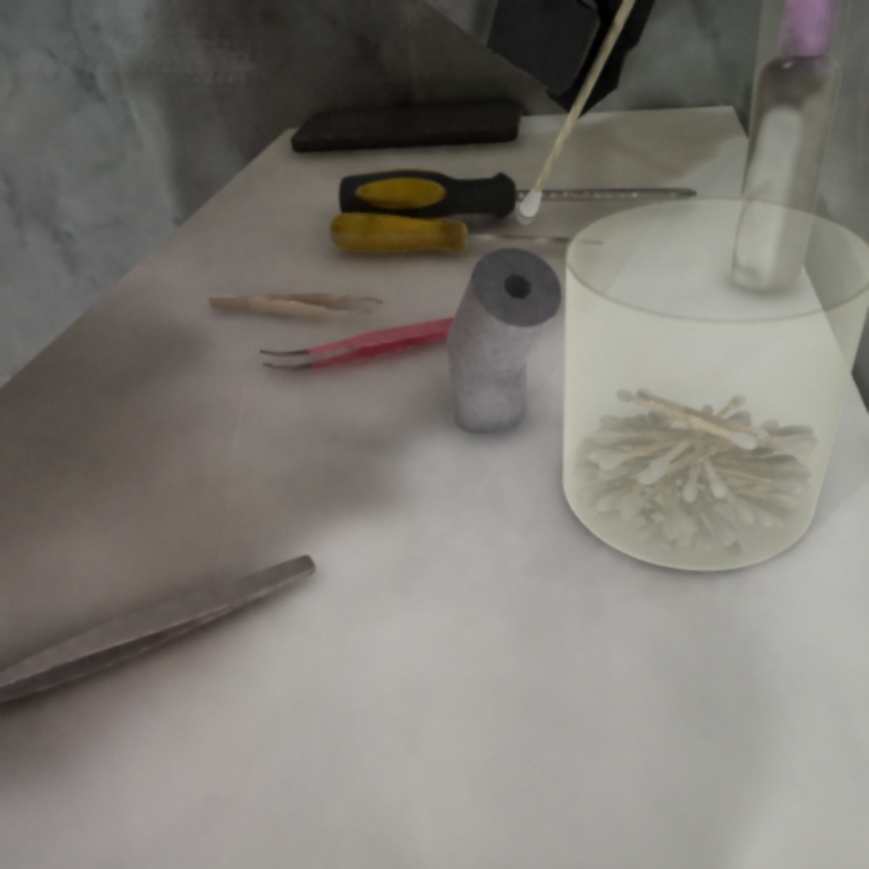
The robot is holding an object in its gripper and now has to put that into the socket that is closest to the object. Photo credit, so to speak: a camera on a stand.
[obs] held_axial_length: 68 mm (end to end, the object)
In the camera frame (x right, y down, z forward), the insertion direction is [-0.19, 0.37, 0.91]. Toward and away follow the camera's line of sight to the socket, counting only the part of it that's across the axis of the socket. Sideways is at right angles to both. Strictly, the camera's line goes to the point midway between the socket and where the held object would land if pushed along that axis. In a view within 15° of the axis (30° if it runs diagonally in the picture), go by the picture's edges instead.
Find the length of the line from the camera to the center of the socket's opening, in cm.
23.9 cm
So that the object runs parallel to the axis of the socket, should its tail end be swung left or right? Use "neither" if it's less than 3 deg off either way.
neither
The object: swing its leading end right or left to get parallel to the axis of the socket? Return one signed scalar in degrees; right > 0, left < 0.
0.5
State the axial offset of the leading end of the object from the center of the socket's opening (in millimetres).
27.4 mm
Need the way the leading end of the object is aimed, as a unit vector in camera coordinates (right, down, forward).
[-0.19, 0.36, 0.91]
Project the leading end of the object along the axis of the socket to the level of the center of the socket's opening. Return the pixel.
[496, 277]
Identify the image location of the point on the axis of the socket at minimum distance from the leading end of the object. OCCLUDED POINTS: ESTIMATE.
[546, 231]
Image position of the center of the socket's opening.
[517, 286]
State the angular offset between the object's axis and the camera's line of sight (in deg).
40.3 deg
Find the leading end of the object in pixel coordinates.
[522, 220]
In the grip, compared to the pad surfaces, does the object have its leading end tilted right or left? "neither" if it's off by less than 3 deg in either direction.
neither
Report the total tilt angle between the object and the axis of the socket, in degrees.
0.9 deg
